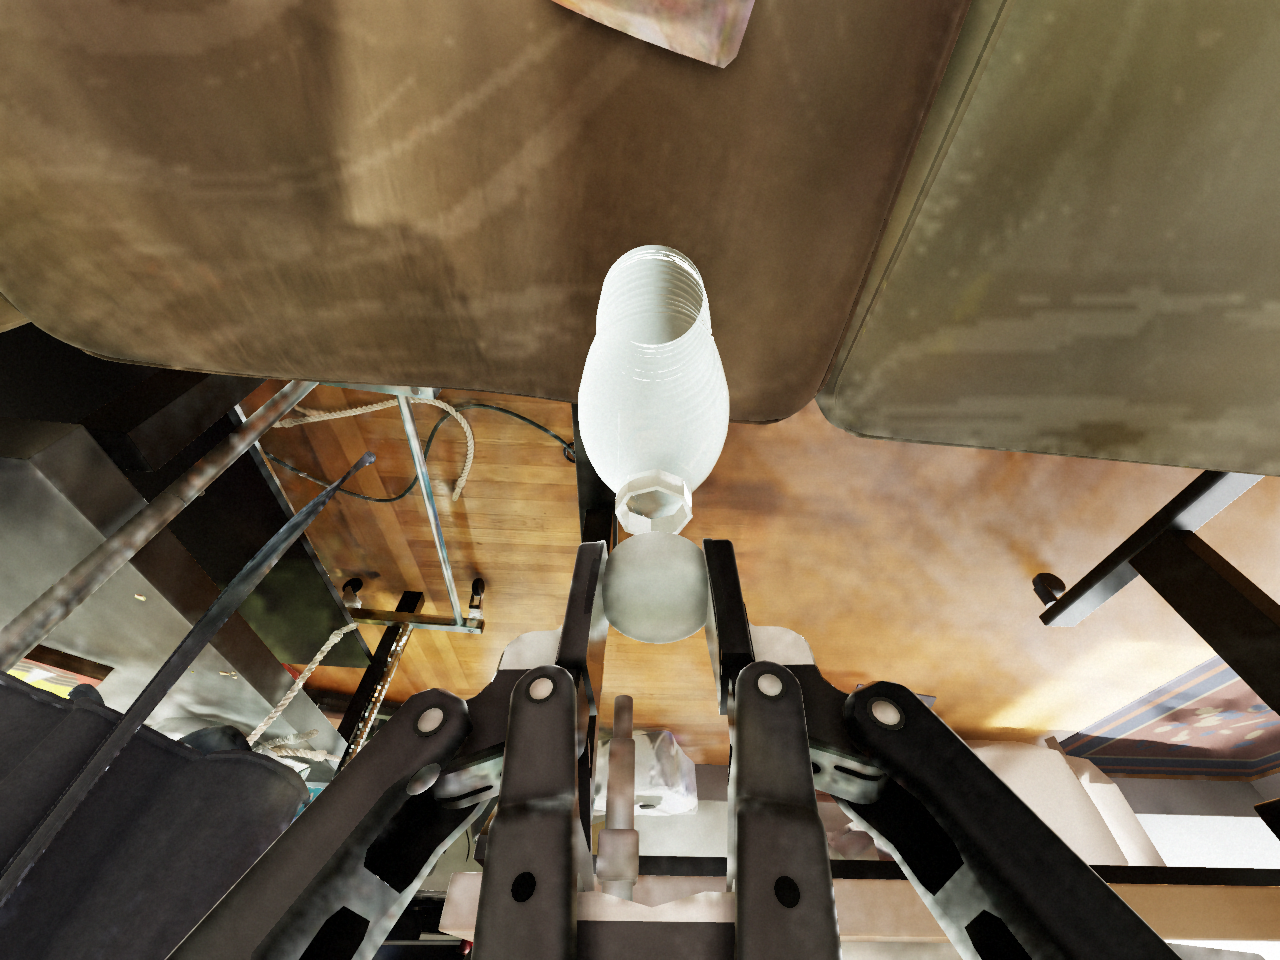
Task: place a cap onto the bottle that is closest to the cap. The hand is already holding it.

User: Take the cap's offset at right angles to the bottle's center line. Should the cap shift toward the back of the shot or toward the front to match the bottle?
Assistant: Toward the back
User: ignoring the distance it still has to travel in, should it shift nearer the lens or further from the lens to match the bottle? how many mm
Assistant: further from the lens, 1.7 mm
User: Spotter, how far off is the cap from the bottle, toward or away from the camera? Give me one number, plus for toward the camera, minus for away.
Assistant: +1.7 mm
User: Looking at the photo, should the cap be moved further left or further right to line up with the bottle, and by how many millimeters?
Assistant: Further left, 0.7 mm
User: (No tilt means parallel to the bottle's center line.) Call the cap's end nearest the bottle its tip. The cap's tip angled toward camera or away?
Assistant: away
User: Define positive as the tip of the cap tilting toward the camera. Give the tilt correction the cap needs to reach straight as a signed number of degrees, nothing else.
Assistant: 13
